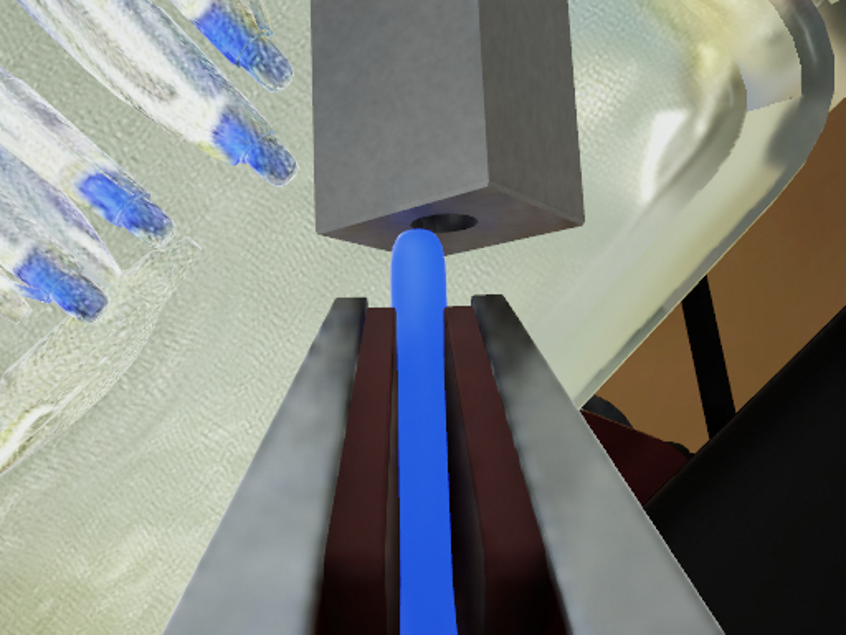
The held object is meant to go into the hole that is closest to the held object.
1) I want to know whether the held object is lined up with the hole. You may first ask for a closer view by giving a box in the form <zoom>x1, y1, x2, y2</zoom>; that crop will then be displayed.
<zoom>250, 90, 560, 400</zoom>
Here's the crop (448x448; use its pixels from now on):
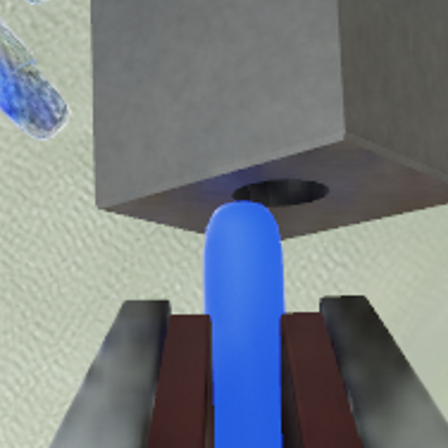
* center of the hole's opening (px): (280, 193)
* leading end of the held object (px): (241, 210)
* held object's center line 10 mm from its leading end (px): (244, 320)
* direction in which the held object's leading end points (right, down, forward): [-0.03, -0.92, 0.40]
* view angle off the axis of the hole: 74.3°
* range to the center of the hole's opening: 8.8 cm
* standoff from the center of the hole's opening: 2.3 mm

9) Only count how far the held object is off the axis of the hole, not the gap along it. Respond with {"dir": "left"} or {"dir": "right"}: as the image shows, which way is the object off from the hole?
{"dir": "left"}

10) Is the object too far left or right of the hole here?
left

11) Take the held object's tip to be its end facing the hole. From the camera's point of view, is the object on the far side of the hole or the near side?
The near side

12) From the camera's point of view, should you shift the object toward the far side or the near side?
The far side

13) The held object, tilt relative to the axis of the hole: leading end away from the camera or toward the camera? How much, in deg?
15.2° away
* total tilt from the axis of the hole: 15.2°
